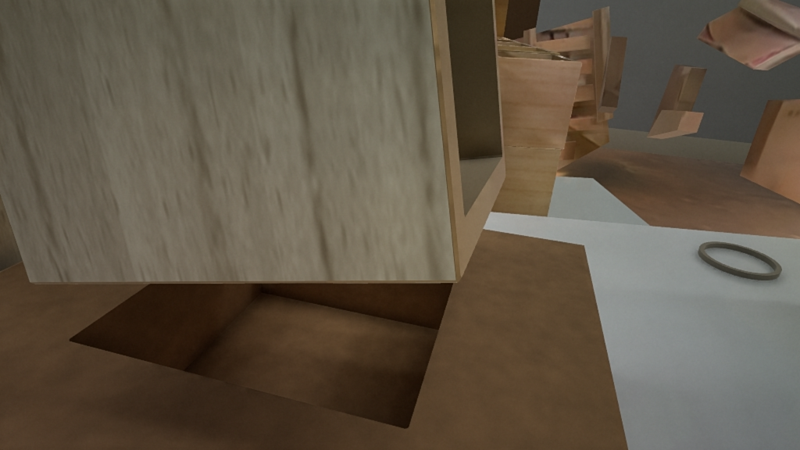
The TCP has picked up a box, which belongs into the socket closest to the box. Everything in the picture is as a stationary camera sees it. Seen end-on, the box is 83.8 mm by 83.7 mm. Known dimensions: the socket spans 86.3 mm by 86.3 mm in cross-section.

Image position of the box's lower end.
(320, 219)
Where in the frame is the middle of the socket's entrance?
(306, 284)
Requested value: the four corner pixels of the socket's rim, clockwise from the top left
(67, 340), (255, 211), (464, 247), (408, 429)
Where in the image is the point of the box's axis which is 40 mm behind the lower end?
(292, 49)
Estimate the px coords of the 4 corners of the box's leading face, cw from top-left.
(28, 285), (267, 194), (506, 177), (460, 284)
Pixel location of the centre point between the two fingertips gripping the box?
(271, 0)
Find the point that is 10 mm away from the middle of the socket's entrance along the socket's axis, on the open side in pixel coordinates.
(305, 255)
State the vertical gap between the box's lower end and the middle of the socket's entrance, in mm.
29.9 mm
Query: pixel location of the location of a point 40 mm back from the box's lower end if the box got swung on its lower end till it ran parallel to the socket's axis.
(318, 47)
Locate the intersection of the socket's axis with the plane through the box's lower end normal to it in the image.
(303, 193)
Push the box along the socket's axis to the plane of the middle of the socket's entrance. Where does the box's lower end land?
(322, 318)
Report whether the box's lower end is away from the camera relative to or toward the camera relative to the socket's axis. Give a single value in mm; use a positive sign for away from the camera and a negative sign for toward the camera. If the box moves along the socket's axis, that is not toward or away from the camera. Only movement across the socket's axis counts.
-18.0
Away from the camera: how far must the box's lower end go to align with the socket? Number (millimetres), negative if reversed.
18.0
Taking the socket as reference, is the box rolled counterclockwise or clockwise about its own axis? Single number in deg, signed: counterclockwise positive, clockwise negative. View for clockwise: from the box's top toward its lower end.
-1
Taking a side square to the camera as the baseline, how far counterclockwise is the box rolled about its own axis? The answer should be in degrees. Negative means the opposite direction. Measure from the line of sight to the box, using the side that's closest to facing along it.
-28
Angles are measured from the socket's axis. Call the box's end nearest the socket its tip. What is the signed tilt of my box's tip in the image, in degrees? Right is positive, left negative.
8°
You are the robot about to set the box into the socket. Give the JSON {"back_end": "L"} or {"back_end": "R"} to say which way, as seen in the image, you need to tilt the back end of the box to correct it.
{"back_end": "R"}
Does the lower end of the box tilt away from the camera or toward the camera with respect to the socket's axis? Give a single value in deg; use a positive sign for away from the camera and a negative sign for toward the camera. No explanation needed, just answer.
-12
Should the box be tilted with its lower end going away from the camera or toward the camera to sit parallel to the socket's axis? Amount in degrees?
away, 12°
